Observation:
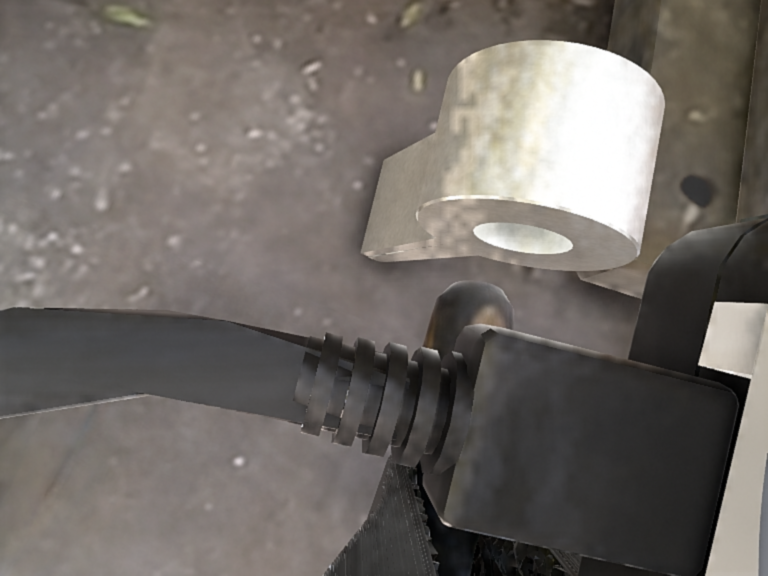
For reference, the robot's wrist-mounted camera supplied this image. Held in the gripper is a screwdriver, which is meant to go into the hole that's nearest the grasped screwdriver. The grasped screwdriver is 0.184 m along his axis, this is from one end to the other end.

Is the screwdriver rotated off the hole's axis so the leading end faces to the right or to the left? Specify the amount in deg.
3 degrees left
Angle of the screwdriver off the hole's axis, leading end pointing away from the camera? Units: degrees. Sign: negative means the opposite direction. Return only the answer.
14
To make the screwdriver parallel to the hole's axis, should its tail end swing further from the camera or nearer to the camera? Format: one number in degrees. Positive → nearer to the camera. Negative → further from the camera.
-14
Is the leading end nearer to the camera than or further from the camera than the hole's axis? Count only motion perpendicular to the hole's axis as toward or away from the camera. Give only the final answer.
Further
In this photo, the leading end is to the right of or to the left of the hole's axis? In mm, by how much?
8.9 mm left
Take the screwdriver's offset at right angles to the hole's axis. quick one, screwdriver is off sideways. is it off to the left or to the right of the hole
to the left
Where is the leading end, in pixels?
[477, 288]
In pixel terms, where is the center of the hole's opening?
[522, 239]
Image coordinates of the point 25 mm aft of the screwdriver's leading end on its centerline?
[463, 375]
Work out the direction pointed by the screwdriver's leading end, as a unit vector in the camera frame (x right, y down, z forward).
[0.21, -0.90, 0.39]
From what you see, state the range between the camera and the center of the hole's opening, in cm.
16.2 cm
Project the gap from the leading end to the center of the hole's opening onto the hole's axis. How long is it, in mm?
14.9 mm
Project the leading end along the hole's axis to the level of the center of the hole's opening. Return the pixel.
[488, 237]
